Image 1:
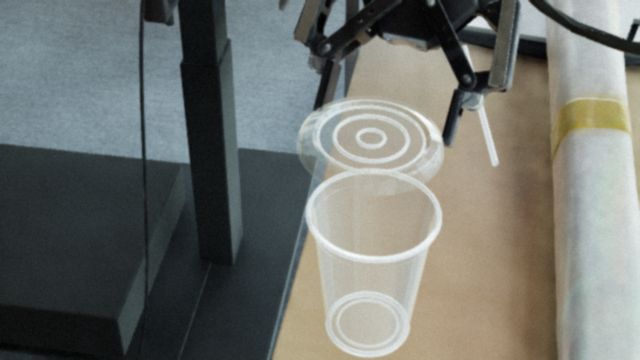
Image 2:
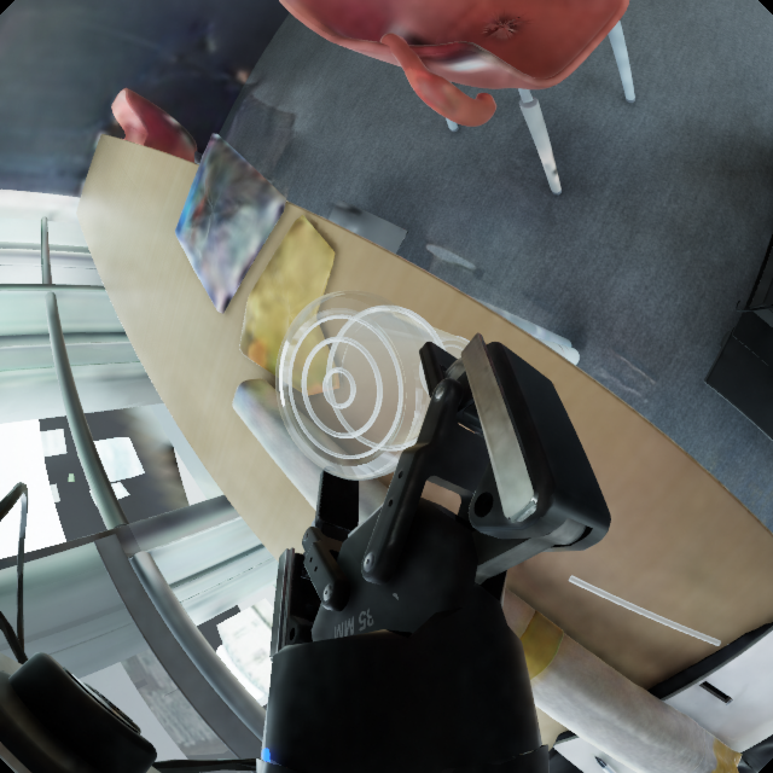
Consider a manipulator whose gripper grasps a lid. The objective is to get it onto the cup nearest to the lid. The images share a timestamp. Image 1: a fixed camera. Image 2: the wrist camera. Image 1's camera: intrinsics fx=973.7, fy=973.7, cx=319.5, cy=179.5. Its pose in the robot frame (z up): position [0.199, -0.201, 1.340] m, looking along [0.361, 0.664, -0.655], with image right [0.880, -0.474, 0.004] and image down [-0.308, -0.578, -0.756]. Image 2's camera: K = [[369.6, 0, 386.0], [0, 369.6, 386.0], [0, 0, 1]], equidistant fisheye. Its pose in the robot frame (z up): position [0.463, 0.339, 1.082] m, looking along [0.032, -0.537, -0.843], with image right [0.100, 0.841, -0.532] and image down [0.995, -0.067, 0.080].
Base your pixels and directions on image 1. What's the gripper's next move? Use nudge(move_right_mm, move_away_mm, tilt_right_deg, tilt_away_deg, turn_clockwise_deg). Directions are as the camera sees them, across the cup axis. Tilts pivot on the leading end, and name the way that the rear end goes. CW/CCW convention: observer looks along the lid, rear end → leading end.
nudge(4.6, -10.3, -1, -1, 0)
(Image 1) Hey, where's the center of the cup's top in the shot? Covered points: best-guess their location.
[373, 211]
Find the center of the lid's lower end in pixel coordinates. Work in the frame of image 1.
[370, 147]
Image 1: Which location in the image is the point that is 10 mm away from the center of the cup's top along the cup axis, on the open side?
[374, 200]
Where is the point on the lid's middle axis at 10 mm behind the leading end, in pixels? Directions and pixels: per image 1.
[371, 135]
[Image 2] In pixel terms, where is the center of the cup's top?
[380, 378]
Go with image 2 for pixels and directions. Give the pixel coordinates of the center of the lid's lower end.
[348, 386]
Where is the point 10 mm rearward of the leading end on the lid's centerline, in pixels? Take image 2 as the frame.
[336, 388]
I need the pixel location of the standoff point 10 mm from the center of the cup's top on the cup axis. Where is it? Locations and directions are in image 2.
[371, 379]
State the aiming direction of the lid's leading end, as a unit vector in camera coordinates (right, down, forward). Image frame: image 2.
[0.53, -0.11, 0.84]
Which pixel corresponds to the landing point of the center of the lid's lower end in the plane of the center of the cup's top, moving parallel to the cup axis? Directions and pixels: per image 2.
[396, 380]
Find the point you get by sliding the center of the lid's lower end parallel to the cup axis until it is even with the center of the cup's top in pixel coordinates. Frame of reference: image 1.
[367, 200]
